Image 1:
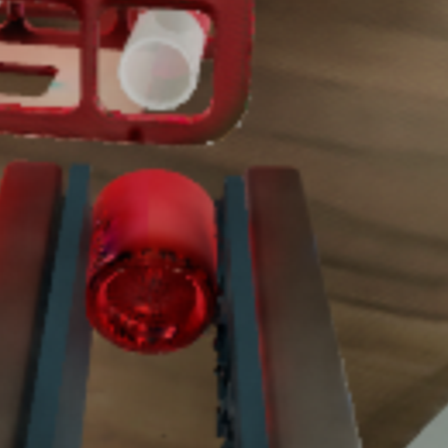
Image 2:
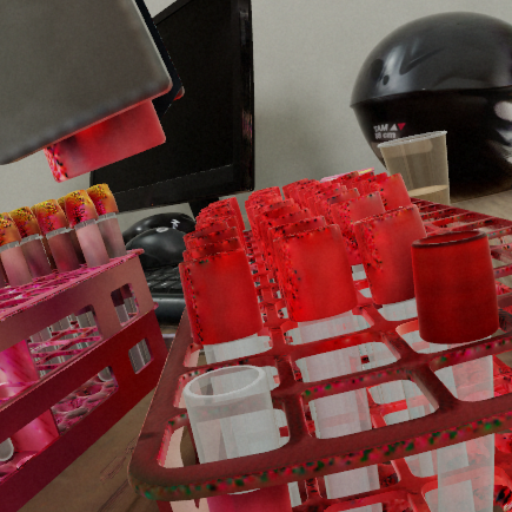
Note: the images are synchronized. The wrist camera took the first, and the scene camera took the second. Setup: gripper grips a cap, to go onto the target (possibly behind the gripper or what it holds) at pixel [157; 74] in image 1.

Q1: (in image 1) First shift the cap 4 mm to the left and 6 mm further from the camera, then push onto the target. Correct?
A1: Not yet. That move goes the wrong way. Swing the cap's tail end 5.9° to the left and 4.1° nearer to the camera, pivoting on its leading end. Move the cap 4 mm to the left and 6 mm nearer to the camera. Then push it straight on.
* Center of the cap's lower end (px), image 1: (154, 221)
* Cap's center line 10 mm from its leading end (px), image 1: (152, 271)
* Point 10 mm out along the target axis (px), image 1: (149, 100)
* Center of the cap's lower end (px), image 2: (111, 162)
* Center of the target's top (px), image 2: (224, 380)
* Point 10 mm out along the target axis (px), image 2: (207, 308)
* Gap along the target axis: 31 mm
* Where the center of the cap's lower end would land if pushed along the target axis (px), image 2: (172, 398)
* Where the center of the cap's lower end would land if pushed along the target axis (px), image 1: (177, 119)

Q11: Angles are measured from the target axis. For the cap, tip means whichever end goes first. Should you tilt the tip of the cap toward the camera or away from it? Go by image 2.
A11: toward

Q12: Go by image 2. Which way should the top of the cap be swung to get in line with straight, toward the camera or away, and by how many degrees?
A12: Away from the camera, 4.0°
